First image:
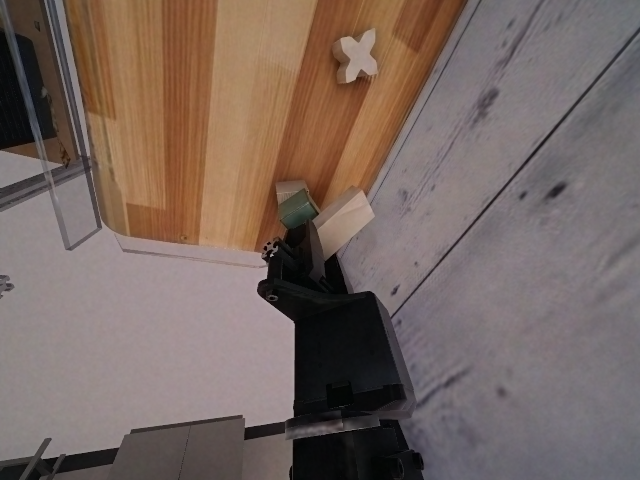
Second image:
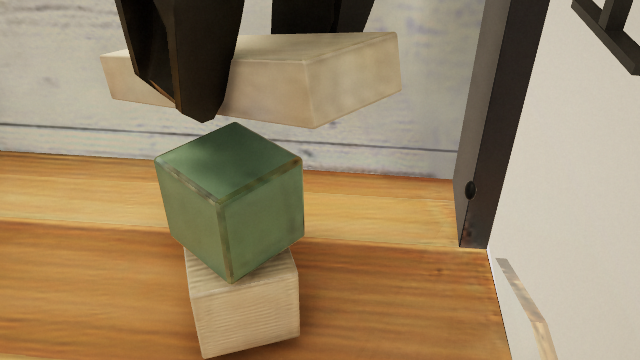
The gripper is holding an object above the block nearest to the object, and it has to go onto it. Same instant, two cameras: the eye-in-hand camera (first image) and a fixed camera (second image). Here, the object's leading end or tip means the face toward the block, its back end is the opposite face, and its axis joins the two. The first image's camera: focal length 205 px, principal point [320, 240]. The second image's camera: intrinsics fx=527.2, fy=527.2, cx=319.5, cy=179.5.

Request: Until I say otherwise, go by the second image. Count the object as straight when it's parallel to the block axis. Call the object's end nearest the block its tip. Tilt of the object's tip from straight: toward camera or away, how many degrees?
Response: Toward, 15°

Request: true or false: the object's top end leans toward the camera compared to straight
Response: false

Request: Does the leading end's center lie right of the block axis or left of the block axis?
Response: right

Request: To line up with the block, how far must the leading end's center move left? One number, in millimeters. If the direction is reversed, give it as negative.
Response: 3.9

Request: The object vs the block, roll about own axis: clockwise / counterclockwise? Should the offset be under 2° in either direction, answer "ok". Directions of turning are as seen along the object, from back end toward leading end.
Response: ok

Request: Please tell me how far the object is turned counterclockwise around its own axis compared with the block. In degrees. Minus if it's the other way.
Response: 1

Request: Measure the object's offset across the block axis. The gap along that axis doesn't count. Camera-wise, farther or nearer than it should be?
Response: Farther

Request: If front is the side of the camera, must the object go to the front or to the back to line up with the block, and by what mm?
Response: To the front, 10.3 mm.

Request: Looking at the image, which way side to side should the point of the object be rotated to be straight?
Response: Left
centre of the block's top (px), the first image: [303, 223]
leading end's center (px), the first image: [318, 234]
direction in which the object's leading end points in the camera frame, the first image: [-0.45, -0.46, 0.76]
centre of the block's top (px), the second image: [227, 156]
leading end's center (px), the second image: [235, 96]
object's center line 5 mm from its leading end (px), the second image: [232, 78]
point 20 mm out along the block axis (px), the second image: [219, 89]
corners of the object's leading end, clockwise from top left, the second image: [111, 99], [190, 76], [403, 91], [315, 130]
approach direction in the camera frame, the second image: [0.00, 0.81, 0.59]
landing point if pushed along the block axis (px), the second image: [239, 135]
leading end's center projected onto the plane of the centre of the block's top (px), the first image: [315, 226]
